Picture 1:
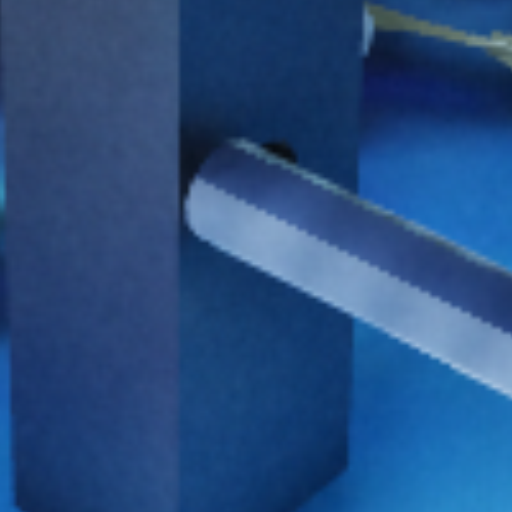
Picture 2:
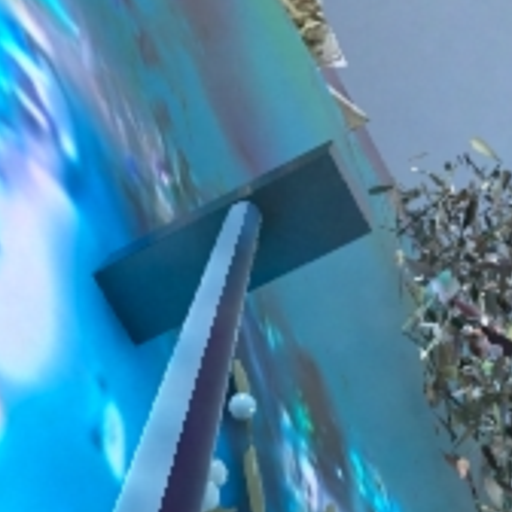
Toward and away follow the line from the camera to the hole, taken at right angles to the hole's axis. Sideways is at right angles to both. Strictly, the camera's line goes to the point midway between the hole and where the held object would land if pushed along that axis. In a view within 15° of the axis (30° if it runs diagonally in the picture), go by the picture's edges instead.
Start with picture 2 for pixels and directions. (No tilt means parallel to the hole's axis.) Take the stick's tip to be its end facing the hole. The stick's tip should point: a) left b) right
b

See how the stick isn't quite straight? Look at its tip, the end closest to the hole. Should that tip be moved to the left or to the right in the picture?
Right

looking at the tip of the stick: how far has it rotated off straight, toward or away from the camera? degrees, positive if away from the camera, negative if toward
+5°

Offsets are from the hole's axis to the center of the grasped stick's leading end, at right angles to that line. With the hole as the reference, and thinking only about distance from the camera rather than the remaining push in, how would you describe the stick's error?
Closer to the camera than the target

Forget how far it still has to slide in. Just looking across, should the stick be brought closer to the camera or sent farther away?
farther away
